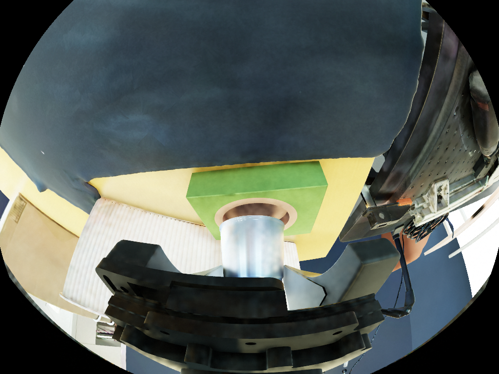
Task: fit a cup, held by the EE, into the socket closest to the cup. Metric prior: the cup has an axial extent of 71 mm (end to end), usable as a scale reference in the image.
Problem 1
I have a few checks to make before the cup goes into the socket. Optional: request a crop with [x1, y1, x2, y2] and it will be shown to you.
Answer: [180, 180, 310, 310]
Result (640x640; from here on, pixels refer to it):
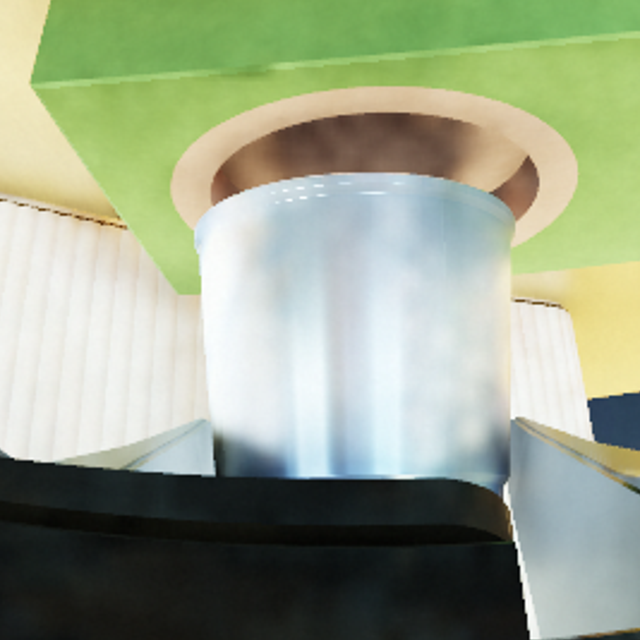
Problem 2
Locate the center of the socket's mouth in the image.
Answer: (374, 201)
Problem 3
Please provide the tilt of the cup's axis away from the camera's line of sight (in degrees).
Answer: 68.6°
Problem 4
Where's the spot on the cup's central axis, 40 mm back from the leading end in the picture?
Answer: (361, 426)
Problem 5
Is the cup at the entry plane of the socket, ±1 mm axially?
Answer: no
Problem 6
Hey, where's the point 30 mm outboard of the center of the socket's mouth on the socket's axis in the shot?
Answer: (379, 330)
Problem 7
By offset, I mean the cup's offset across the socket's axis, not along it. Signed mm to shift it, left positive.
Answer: -4.5 mm
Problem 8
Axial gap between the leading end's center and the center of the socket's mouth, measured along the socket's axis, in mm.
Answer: 10.2 mm
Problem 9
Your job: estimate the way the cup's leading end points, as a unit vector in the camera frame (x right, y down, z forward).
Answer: [-0.03, -0.82, 0.57]
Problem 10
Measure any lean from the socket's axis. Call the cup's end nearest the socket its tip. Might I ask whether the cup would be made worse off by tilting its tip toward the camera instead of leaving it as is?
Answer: Yes
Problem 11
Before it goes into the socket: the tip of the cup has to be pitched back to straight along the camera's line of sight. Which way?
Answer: Away from the lens
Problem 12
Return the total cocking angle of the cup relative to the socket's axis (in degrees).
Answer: 4.8°
